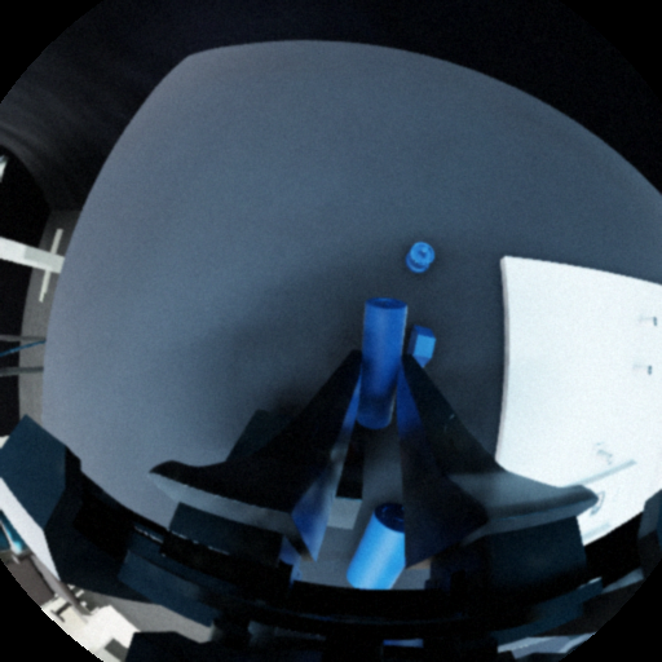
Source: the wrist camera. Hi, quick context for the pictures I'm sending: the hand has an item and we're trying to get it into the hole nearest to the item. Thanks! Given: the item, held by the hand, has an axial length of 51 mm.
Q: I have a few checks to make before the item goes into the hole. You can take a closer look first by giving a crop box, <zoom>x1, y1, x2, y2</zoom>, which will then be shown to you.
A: <zoom>220, 260, 480, 520</zoom>
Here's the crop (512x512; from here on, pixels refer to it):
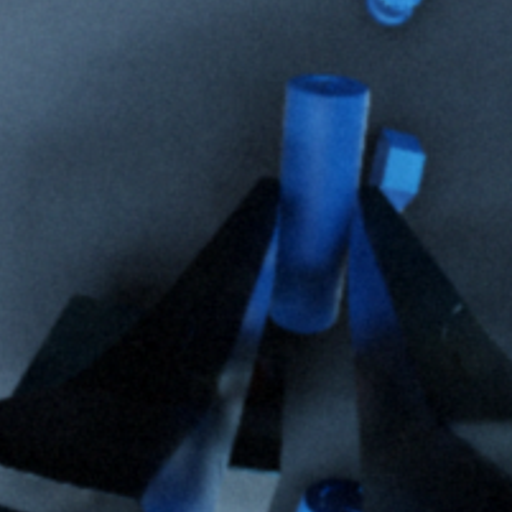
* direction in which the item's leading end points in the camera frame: [-0.02, 0.93, 0.37]
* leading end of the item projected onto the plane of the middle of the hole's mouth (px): (283, 393)
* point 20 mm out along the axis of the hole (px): (235, 311)

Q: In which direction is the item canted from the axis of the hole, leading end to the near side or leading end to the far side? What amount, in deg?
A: 2 degrees to the far side

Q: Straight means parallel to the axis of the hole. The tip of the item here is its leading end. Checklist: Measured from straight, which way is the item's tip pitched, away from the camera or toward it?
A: The tip is pitched 2° away from the camera.

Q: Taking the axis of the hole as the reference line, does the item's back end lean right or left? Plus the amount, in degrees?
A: 4 degrees left

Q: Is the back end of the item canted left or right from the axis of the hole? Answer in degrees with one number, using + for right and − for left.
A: -4
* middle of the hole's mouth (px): (226, 373)
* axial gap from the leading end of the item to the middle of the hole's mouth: 25 mm
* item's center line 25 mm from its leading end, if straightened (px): (324, 212)
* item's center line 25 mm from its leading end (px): (315, 212)
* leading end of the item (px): (302, 314)

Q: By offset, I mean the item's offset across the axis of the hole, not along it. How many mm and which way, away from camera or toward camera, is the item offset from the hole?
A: 3 mm toward the camera.

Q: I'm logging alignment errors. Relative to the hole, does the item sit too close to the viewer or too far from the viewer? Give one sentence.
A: It sits too close to the viewer.
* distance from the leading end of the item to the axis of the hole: 15 mm
